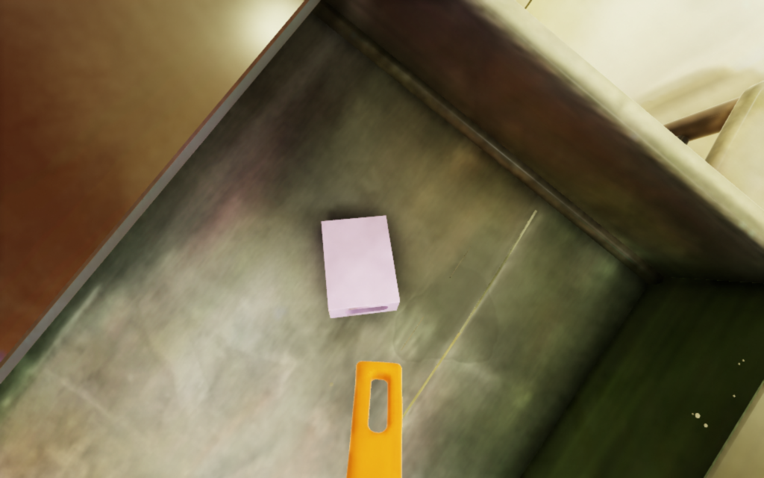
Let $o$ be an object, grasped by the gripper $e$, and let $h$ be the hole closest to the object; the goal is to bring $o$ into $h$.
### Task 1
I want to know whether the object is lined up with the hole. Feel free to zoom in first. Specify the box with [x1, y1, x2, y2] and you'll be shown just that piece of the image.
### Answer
[230, 180, 510, 460]
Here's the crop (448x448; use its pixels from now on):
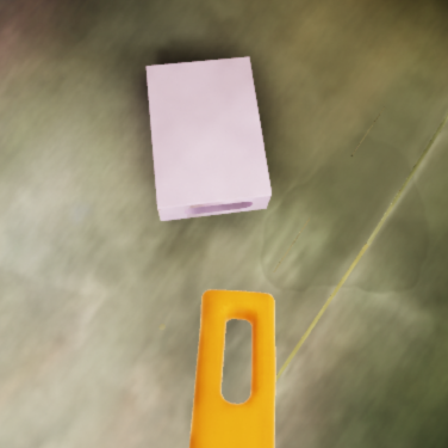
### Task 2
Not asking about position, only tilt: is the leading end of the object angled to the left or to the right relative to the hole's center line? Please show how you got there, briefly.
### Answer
Leading end at (238, 293)
30 mm back along its center line: (234, 392)
If it were straight, that would be at (253, 407)
The difference has a component of 16.4 px to the left
At about 3.81 px/mm, that's 16.4 / 3.81 = 4.3 mm
Its tail end leans asin(4.3 / 30) = 8° that way, so its leading end points to the right
So: right
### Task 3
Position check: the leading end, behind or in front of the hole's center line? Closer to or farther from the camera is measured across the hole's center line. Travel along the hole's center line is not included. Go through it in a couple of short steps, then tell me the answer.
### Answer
Leading end at (238, 293), hole at (218, 208)
Gap along the axis ≈ 27.2 mm
Pushed straight in, it lands at (226, 203)
Its miss has a component of 3.4 px toward the viewer
Scale that way ≈ 0.85 px/mm
Offset = 3.4 / 0.85 = 4.0 mm
So: in front
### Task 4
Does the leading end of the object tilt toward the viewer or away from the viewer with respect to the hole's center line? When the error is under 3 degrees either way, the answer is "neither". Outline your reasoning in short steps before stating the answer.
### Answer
If it were straight, the object would be seen about 83° from end-on
It's seen about 52° from end-on
Its tail end leans 83 - 52 = 31° toward the viewer, so its leading end points away from the viewer
So: away
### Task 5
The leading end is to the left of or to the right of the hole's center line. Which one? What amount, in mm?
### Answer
right, 2.7 mm
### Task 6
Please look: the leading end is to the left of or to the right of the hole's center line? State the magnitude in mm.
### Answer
right, 2.7 mm
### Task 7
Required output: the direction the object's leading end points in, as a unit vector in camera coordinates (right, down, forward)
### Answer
[0.03, -0.56, 0.83]
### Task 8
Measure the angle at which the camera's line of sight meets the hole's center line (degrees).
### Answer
75 degrees
